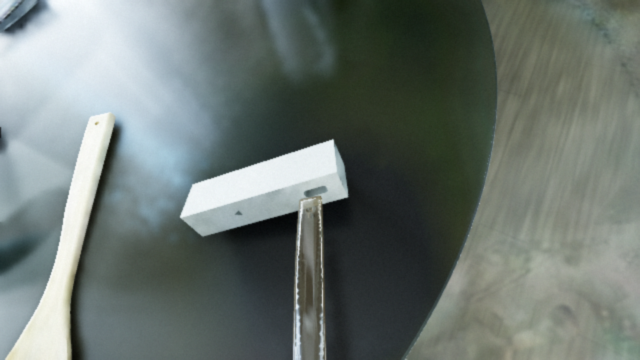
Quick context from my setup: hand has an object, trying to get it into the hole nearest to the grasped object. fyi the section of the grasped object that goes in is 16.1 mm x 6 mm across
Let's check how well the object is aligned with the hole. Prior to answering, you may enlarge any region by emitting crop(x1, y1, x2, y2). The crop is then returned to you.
crop(250, 160, 360, 270)
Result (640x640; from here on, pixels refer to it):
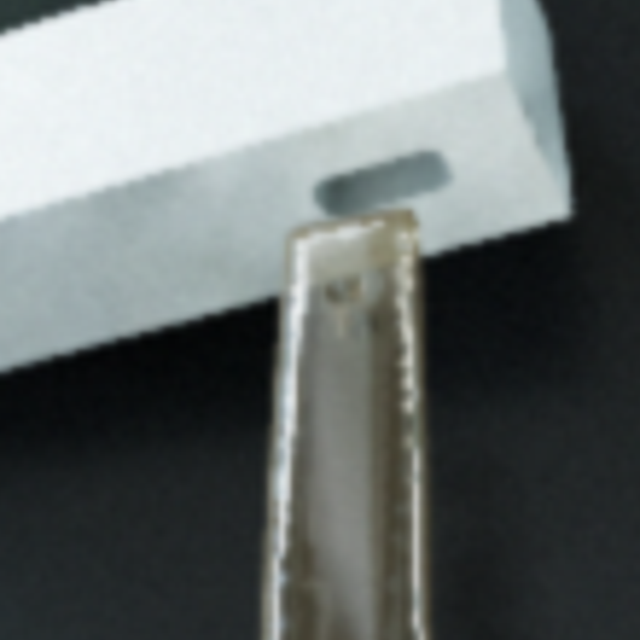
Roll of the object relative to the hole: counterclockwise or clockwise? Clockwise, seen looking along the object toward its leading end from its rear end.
Clockwise
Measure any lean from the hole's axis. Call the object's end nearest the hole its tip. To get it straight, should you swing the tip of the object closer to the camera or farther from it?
closer
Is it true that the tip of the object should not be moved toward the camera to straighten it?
No
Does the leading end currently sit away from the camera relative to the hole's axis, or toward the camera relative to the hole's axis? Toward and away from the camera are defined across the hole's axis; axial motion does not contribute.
Away
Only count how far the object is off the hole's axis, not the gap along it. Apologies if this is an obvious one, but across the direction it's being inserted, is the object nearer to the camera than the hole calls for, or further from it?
further
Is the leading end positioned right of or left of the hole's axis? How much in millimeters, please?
4 mm left
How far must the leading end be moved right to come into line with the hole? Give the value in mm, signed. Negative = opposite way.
4
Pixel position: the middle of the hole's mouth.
(382, 184)
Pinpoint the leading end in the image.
(353, 226)
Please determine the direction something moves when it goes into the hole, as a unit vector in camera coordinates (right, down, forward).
[-0.03, -0.70, 0.71]
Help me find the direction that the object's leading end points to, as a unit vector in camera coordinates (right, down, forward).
[-0.02, -0.62, 0.78]
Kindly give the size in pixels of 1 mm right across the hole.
8.4
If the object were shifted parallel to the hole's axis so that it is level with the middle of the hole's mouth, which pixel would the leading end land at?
(352, 197)
